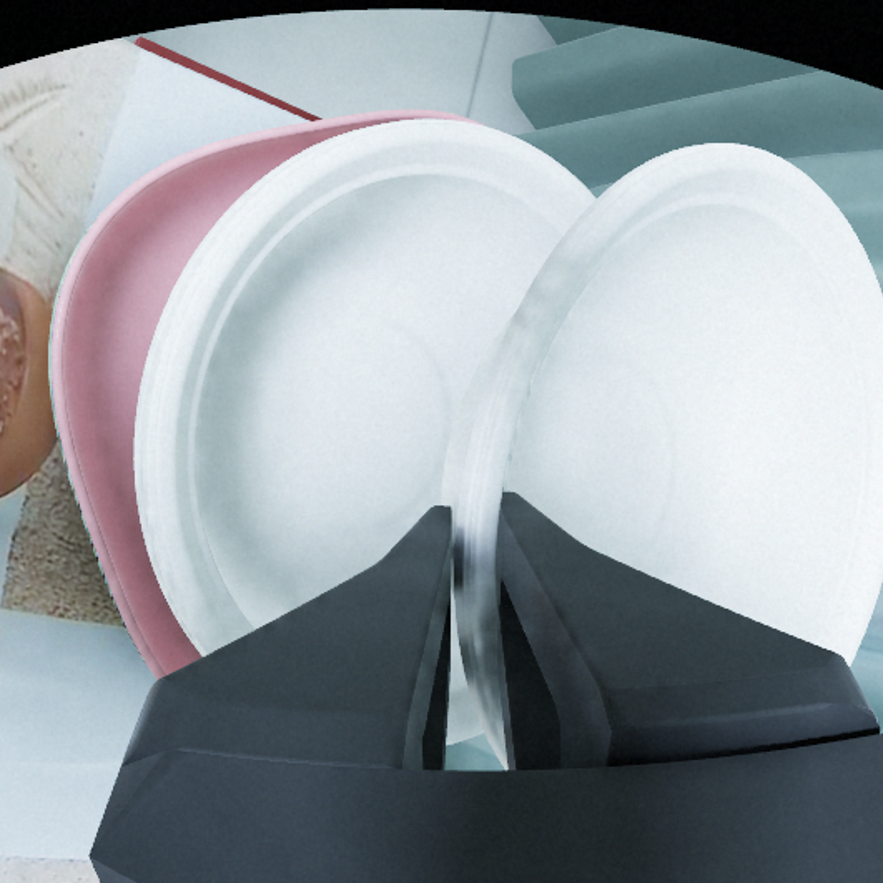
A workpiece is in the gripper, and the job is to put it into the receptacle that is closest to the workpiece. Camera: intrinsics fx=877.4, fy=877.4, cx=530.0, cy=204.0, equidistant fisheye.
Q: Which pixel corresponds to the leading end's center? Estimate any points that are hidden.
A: (590, 475)
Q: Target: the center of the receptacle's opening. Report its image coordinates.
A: (469, 447)
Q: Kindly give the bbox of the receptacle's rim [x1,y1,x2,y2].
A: [176, 143, 662, 729]
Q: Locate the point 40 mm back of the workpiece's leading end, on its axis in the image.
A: (739, 501)
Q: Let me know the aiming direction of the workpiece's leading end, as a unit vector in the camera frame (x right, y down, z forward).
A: [-0.67, 0.08, 0.74]
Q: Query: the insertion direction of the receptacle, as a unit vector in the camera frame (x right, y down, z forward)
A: [-0.68, 0.09, 0.73]
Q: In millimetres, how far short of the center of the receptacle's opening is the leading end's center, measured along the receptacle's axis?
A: 9.0 mm
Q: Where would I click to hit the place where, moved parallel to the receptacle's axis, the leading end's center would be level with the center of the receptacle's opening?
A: (561, 470)
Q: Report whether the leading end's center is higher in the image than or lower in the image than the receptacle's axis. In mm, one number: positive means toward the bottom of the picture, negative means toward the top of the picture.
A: 1.3
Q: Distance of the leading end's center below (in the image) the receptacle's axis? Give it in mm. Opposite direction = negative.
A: 1.3
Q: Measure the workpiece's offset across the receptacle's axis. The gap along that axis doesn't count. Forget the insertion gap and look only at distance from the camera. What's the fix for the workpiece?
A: Move it toward the camera.
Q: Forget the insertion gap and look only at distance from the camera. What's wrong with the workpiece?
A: Too far from the camera.
